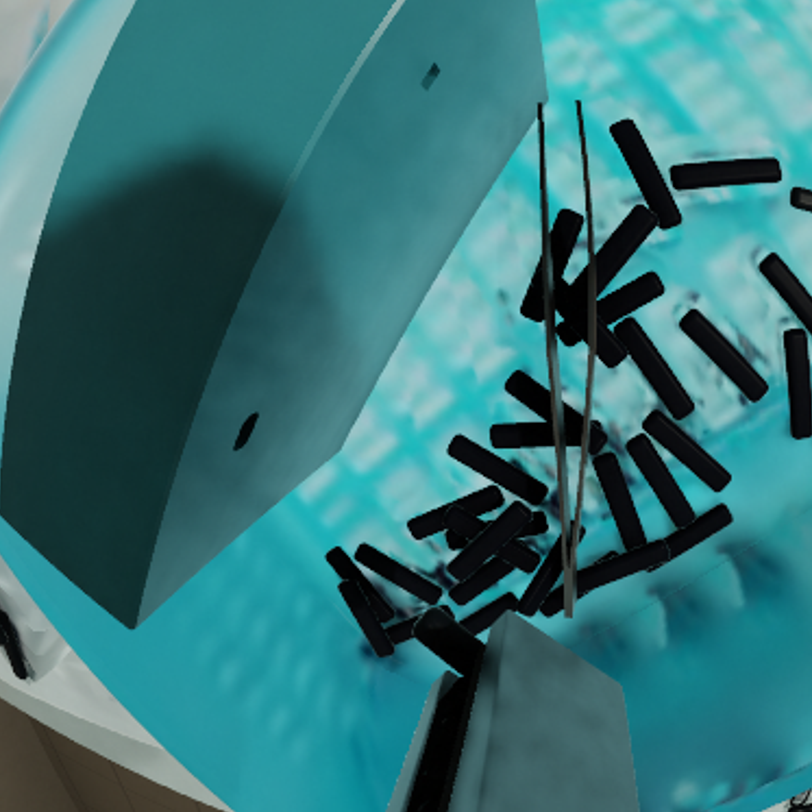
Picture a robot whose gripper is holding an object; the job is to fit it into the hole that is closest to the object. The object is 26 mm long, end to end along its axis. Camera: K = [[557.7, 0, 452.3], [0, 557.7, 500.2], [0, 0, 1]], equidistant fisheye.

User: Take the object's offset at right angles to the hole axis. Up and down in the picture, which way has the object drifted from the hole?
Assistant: Down
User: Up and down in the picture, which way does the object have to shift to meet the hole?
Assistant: Up
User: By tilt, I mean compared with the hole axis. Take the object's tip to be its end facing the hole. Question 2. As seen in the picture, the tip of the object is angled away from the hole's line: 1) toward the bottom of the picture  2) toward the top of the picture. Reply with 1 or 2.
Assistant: 2
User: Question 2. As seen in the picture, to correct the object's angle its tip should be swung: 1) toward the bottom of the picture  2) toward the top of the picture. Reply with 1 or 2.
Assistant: 1
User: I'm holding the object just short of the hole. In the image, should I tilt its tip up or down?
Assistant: Down
